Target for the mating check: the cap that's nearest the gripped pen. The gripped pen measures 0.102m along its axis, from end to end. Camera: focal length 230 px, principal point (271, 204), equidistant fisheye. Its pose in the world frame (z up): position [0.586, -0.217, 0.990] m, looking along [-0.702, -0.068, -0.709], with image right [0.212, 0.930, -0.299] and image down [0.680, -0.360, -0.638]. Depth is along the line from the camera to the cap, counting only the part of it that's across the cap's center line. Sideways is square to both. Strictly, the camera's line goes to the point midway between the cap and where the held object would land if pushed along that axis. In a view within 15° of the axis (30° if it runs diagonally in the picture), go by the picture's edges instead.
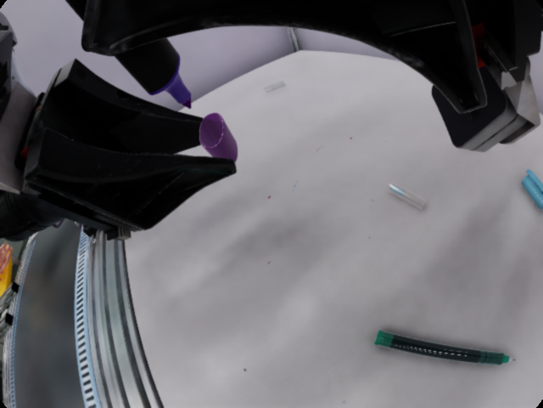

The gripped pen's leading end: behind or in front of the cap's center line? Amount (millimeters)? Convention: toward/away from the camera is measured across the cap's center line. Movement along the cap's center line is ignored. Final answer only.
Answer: 3 mm in front
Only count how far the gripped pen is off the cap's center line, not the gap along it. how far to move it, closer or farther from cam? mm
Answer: farther, 3 mm
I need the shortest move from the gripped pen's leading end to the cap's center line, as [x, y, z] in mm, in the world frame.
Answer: [-2.8, 0.5, 1.4]
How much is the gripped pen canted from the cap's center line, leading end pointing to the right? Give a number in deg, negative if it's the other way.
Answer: 2
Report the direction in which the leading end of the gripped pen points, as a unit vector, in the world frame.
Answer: [-0.44, 0.04, -0.90]
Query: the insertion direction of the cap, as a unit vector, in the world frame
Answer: [-0.45, 0.00, -0.90]
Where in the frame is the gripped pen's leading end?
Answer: (190, 105)
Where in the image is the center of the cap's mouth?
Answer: (211, 129)
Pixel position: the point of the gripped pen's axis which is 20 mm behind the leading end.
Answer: (170, 80)
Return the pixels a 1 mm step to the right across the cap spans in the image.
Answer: 1.6
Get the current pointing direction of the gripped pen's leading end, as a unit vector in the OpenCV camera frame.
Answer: [0.21, 0.26, 0.94]
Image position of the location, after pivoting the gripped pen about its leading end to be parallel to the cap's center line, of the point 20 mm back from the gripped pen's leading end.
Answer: (171, 80)
